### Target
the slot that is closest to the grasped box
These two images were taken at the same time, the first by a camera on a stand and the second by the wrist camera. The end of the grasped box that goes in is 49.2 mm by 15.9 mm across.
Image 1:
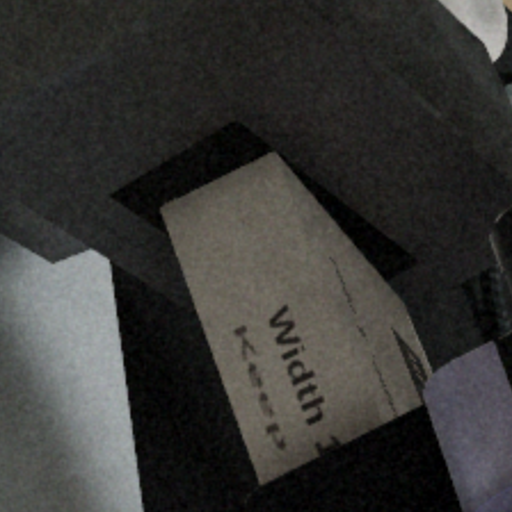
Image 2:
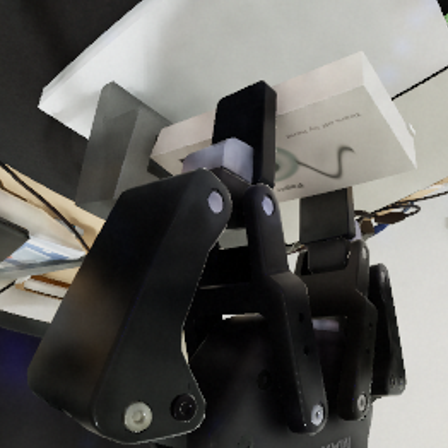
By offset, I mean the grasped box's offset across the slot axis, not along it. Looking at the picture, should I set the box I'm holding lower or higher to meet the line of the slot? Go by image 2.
lower
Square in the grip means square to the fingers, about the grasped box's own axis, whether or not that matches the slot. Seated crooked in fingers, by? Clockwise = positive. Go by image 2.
+7°
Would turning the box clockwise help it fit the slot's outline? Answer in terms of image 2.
No.
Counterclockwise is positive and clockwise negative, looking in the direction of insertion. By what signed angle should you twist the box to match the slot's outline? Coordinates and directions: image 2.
+7°
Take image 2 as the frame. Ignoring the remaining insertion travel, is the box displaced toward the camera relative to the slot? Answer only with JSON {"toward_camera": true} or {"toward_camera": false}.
{"toward_camera": true}
